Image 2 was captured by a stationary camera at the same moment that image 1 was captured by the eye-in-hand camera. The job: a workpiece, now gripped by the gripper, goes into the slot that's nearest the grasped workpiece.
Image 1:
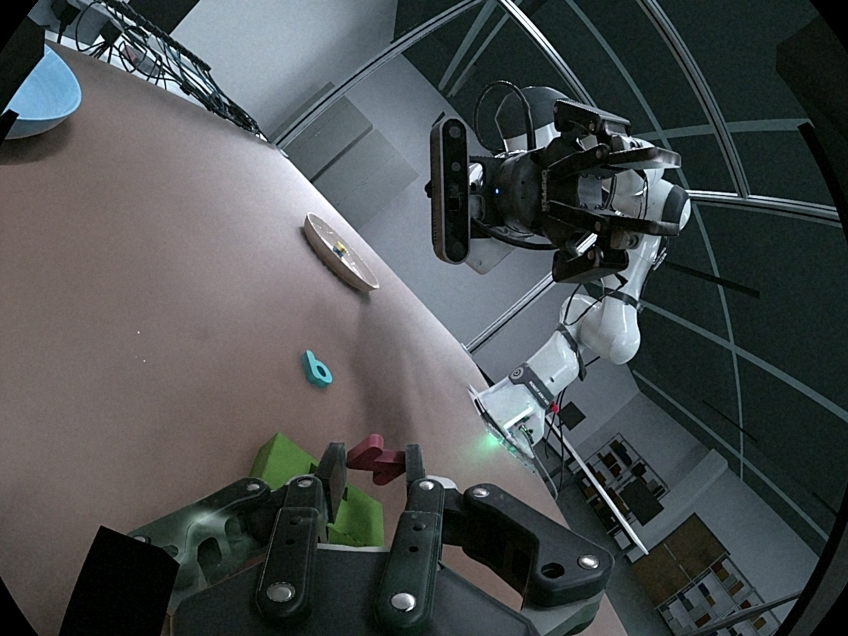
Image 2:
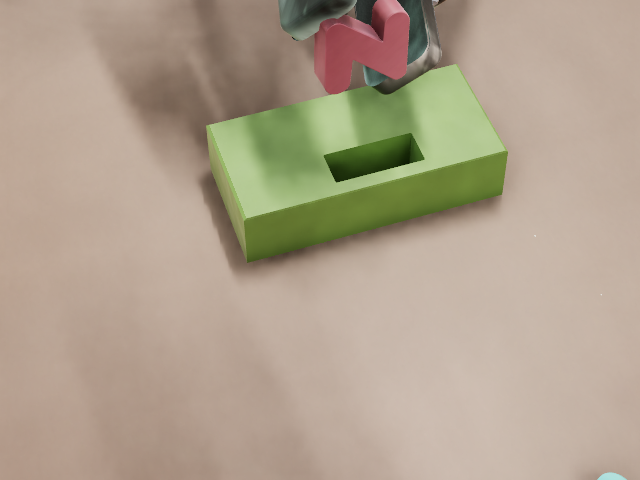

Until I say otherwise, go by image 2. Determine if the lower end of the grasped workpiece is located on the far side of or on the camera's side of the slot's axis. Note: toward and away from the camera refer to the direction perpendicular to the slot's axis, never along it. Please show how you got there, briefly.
Image 2: leading end at [359, 80], slot at [374, 157]
Image 1: leading end at [363, 471], slot at [328, 482]
Let g be the gap along the axis, d the offset away from image 2's camera, and s the offset to the right in image 2
s ≈ -4.4 mm
In image 2 it looks 20.9 mm out along the axis: 0.68 g + 0.73 d + 0.01 s = 20.9
In image 1 it looks 17.2 mm out along the axis: 0.8 g - 0.58 d - 0.1 s = 17.2
Solving: g = 24.9 mm, d = 5.5 mm
Answer: far side

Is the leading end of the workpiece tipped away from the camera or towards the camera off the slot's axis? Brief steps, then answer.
If it were straight, the workpiece would be seen about 46° from end-on
It's seen about 55° from end-on
Its rear end leans 55 - 46 = 9° away from the camera, so its leading end points towards the camera
Answer: towards

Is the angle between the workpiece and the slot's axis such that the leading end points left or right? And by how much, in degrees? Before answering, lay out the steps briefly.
Leading end at [359, 80]
20 mm back along its center line: [362, 17]
If it were straight, that would be at [360, 24]
The difference has a component of 1.9 px right
At about 3.82 px/mm, that's 1.9 / 3.82 = 0.5 mm
Its rear end leans asin(0.5 / 20) = 1° that way, so its leading end points left
Answer: left, 1°

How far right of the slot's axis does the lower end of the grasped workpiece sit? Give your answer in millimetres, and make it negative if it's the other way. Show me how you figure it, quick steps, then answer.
Leading end at [359, 80], slot at [374, 157]
Gap along the axis ≈ 24.8 mm
Pushed straight in, it lands at [358, 142]
Its miss has a component of 15.4 px left
Scale that way ≈ 3.52 px/mm
Offset = 15.4 / 3.52 = 4.4 mm
Answer: -4.4
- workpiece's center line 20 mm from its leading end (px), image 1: [389, 452]
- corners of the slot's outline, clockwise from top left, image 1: [311, 462], [347, 487], [346, 502], [308, 476]
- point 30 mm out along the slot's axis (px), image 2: [376, 80]
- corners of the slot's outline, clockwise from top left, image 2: [323, 155], [411, 132], [425, 159], [335, 182]
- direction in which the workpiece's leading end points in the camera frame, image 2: [-0.02, 0.74, 0.67]
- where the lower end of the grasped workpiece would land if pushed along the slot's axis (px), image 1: [330, 493]

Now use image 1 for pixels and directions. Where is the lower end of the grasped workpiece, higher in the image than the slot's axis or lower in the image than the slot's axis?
lower

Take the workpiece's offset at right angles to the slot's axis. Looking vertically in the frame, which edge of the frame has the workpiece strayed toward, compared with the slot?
The bottom edge
